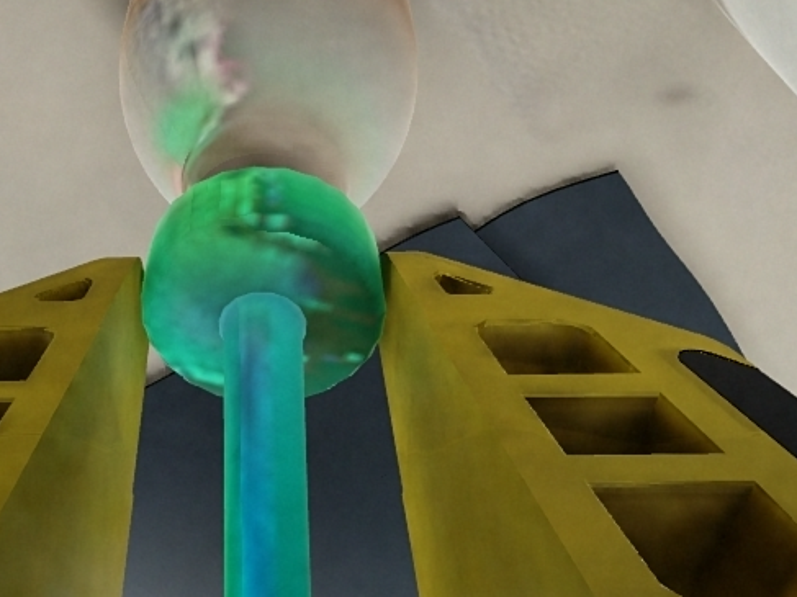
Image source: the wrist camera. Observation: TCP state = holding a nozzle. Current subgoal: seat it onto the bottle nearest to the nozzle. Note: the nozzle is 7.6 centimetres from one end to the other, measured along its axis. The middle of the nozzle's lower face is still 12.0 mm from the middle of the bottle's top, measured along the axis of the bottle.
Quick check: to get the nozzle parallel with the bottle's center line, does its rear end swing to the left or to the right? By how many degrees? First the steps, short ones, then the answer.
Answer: Leading end at (262, 261)
30 mm back along its center line: (262, 441)
If it were straight, that would be at (258, 445)
The difference has a component of 3.2 px to the right
At about 9.52 px/mm, that's 3.2 / 9.52 = 0.3 mm
Its rear end leans asin(0.3 / 30) = 1° that way, so its leading end points to the left
Final answer: 1° left
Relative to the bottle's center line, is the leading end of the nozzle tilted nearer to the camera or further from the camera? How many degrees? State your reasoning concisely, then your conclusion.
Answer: If it were straight, the nozzle would be seen about 40° from end-on
It's seen about 38° from end-on
Its rear end leans 40 - 38 = 2° nearer to the camera, so its leading end points further from the camera
Final answer: 2° further
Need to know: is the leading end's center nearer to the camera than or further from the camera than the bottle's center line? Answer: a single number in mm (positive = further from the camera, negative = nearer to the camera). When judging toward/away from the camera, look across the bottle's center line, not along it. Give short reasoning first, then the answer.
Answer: Leading end at (262, 261), bottle at (263, 219)
Gap along the axis ≈ 12.0 mm
Pushed straight on, it lands at (264, 210)
Its miss has a component of 8.4 px nearer to the camera
Scale that way ≈ 5.23 px/mm
Offset = 8.4 / 5.23 = 1.6 mm
Final answer: -1.6
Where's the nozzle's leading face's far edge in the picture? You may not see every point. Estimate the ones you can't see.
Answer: (261, 345)
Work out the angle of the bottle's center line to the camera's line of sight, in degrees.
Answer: 37
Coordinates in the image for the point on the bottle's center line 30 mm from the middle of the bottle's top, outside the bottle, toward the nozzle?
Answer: (260, 368)
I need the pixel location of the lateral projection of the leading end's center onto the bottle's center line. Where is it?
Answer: (262, 269)
